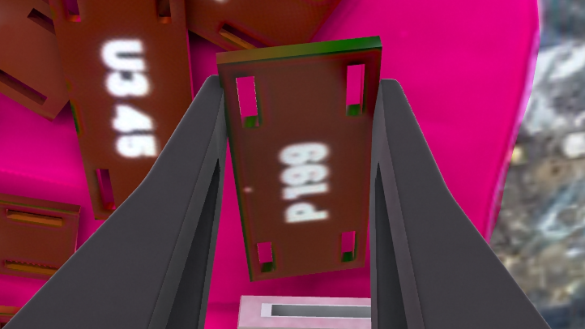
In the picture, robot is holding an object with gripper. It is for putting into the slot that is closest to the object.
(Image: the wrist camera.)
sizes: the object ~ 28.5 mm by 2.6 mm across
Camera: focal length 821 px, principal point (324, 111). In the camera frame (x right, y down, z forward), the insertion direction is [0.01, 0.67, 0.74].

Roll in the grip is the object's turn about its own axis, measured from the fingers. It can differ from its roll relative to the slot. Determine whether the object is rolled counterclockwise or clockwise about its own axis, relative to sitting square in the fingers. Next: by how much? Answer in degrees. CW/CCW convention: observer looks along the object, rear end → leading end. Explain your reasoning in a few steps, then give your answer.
Across its leading end, its midline runs from (249, 277) to (363, 262)
Square in the fingers, that would run from (249, 268) to (364, 271)
So it's rolled about 10° counterclockwise
Answer: 10 degrees counterclockwise
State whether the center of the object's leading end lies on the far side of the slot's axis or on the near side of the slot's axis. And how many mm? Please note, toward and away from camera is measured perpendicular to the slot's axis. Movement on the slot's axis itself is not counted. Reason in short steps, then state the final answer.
Leading end at (307, 269), slot at (326, 311)
Gap along the axis ≈ 18.0 mm
Pushed straight in, it lands at (308, 305)
Its miss has a component of 5.9 px to the far side
Scale that way ≈ 3.42 px/mm
Offset = 5.9 / 3.42 = 1.7 mm
Answer: 1.7 mm to the far side
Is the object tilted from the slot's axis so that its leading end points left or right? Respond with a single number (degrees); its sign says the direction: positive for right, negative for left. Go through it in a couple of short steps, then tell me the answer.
Leading end at (307, 269)
50 mm back along its center line: (302, 151)
If it were straight, that would be at (301, 139)
The difference has a component of 1.0 px right
At about 4.96 px/mm, that's 1.0 / 4.96 = 0.2 mm
Its rear end leans asin(0.2 / 50) = 0° that way
Answer: 0
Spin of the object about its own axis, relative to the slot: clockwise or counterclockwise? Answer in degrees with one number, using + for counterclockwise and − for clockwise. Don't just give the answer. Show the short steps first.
Across its leading end, its midline runs from (249, 277) to (363, 262)
Matched to the slot, that would run from (249, 268) to (364, 271)
So it's rolled about 10° counterclockwise
Answer: +10
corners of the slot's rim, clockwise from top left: (271, 304), (382, 306), (382, 318), (271, 315)
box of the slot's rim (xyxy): [271, 304, 382, 318]
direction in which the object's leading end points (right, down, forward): [0.00, 0.62, 0.78]
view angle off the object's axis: 28 degrees
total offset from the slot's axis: 5.1 mm
